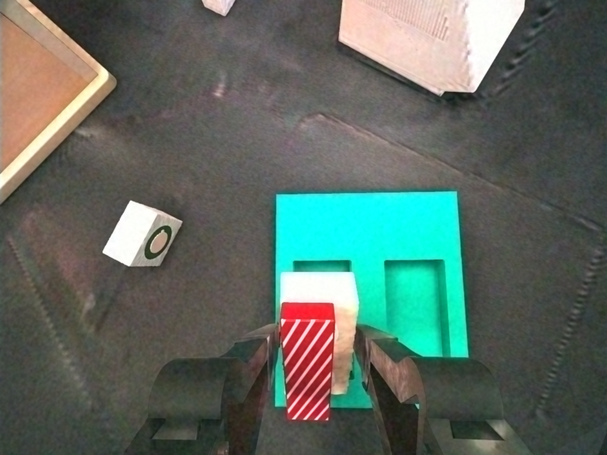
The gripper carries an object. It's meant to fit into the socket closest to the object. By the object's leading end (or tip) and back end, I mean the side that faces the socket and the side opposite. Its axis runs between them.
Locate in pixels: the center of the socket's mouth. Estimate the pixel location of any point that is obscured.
(322, 318)
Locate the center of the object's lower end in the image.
(316, 320)
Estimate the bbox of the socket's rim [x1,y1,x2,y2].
[292, 260, 354, 380]
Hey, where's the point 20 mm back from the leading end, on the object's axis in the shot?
(316, 352)
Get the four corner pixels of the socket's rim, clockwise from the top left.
(292, 260), (351, 260), (354, 380), (292, 379)
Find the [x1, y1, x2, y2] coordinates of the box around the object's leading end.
[281, 270, 353, 360]
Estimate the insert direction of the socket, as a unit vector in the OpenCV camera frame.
[0.05, 0.12, 0.99]
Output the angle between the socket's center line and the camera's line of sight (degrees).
11°
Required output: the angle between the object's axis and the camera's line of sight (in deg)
49°
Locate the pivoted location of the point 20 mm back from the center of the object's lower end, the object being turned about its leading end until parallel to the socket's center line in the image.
(315, 328)
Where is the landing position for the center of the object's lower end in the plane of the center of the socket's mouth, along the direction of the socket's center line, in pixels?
(316, 313)
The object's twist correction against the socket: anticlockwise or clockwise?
The twist correction is anticlockwise.
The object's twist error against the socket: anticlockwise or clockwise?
The twist error is clockwise.
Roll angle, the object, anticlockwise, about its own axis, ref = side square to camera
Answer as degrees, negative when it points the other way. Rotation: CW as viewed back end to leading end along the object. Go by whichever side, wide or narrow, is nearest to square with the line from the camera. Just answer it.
-2
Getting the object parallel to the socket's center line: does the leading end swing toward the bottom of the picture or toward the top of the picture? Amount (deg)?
down, 38°
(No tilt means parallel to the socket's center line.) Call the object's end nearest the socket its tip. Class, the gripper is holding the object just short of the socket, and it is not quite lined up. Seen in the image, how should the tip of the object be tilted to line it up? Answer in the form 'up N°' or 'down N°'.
down 38°
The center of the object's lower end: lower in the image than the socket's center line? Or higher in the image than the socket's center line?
higher
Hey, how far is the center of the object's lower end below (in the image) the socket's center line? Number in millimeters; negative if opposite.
-3.2
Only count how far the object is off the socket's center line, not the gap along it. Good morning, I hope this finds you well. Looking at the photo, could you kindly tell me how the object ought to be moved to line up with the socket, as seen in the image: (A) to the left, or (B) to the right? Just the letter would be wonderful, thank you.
B
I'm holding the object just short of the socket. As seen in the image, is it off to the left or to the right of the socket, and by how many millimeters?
To the left, 4.1 mm
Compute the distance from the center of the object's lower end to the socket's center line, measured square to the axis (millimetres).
5.2 mm
